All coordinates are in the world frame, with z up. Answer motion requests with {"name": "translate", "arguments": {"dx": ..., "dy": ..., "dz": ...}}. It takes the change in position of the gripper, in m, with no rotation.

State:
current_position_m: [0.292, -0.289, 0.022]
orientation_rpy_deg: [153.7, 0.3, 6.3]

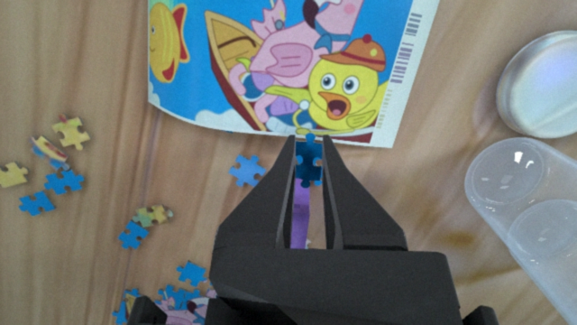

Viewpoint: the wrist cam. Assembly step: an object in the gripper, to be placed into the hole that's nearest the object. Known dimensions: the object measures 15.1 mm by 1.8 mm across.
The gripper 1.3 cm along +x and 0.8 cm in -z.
{"name": "translate", "arguments": {"dx": 0.013, "dy": 0.000, "dz": -0.008}}
